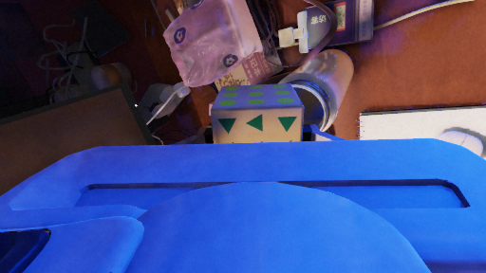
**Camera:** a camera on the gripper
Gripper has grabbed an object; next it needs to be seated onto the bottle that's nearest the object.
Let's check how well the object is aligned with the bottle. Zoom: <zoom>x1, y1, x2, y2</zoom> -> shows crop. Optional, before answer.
<zoom>190, 40, 360, 210</zoom>
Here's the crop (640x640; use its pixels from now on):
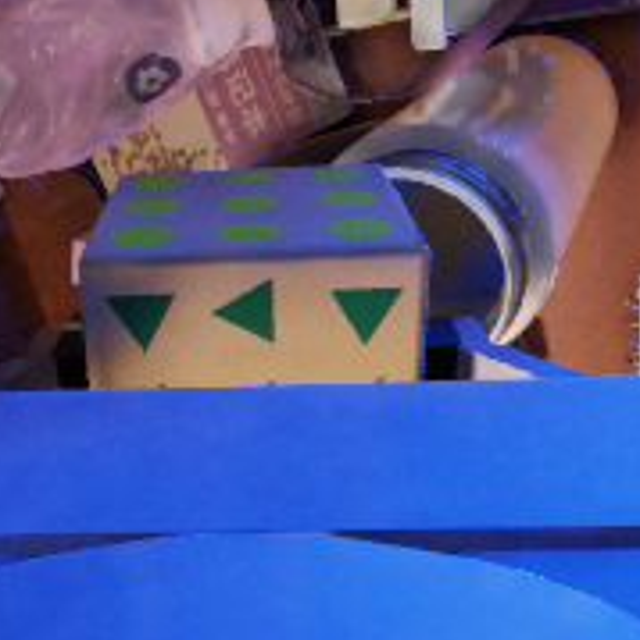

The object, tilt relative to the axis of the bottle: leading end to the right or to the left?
Left

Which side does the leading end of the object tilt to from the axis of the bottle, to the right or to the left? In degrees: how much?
Left, 25°
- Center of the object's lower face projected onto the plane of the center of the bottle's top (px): [289, 258]
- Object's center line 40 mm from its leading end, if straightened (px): [168, 363]
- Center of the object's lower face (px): [252, 289]
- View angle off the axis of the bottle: 27°

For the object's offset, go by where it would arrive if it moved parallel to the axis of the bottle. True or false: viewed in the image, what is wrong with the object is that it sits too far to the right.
False

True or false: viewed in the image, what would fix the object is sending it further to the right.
True
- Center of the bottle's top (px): [397, 281]
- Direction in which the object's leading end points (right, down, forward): [0.05, -0.44, 0.90]
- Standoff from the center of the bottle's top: 22.1 mm
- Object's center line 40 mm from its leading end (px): [254, 365]
